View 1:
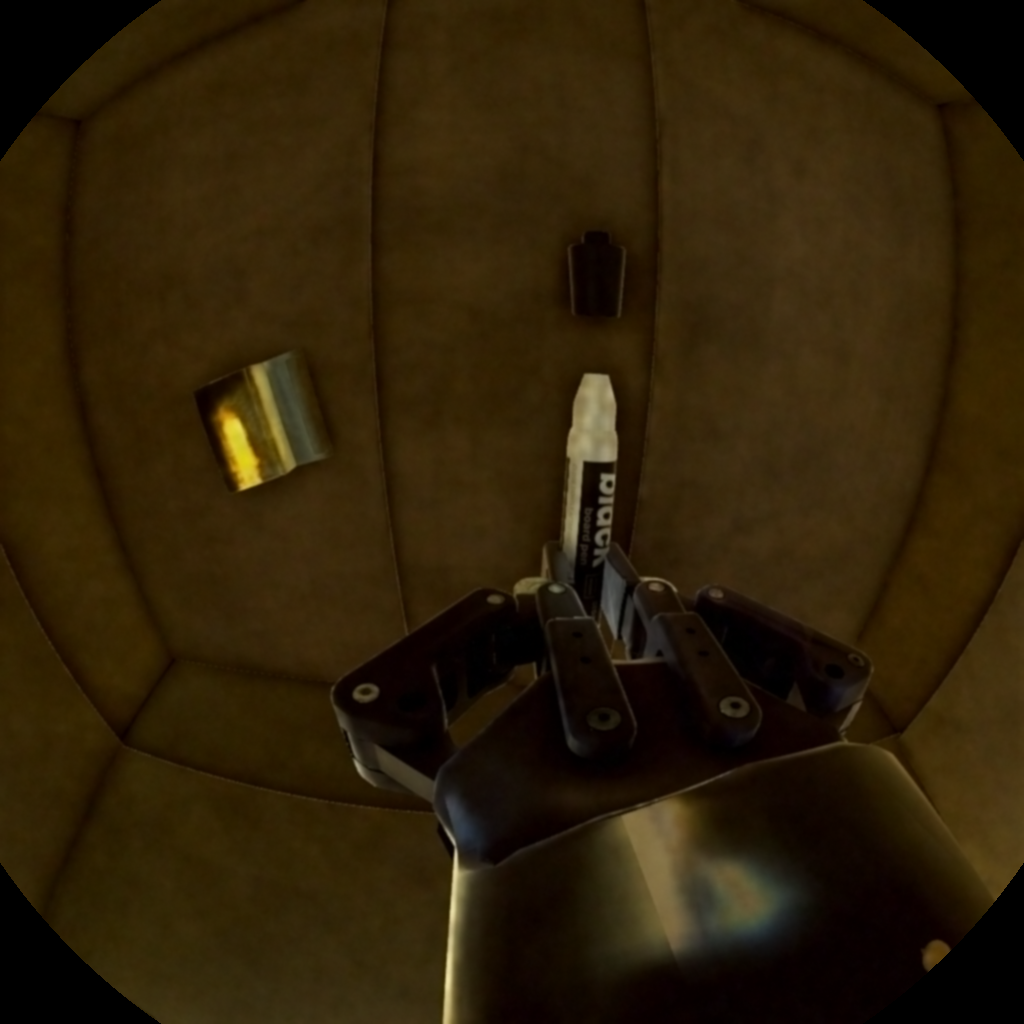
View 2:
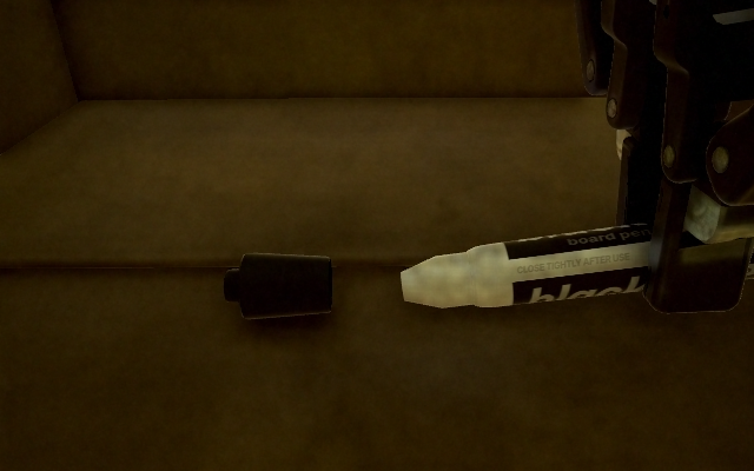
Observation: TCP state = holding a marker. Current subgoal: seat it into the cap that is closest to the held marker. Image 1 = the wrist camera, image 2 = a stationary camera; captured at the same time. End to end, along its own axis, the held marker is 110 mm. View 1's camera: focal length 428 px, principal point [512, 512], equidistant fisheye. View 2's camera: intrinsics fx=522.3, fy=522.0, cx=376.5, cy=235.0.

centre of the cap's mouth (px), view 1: [596, 315]
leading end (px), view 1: [596, 374]
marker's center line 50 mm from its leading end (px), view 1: [587, 516]
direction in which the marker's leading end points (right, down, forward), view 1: [0.03, -0.96, -0.29]
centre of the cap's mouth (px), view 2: [329, 284]
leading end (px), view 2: [402, 286]
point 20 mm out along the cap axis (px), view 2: [402, 283]
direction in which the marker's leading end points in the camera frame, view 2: [-0.99, 0.13, 0.10]
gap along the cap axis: 20 mm
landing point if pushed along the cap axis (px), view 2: [330, 287]
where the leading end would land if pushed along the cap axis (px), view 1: [598, 315]
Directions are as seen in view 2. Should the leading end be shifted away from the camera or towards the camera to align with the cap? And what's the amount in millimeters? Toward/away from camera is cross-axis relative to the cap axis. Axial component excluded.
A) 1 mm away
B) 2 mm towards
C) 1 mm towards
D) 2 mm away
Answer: B
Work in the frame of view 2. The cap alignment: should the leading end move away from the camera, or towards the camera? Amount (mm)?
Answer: towards, 2 mm
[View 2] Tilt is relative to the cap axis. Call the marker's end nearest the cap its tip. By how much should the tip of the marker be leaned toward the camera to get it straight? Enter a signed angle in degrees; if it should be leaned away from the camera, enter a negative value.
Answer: 7.4°
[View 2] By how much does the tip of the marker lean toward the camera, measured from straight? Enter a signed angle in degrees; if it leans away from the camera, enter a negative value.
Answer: -7.4°
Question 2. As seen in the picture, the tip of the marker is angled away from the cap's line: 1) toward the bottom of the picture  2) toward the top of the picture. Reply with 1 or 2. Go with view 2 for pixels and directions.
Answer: 1
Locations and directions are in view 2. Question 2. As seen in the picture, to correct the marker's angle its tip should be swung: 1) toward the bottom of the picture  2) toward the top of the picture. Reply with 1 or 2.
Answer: 2
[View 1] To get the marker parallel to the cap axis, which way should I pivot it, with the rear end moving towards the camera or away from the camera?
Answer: away
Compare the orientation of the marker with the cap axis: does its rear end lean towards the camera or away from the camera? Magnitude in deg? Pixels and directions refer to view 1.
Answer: towards, 9.6 degrees
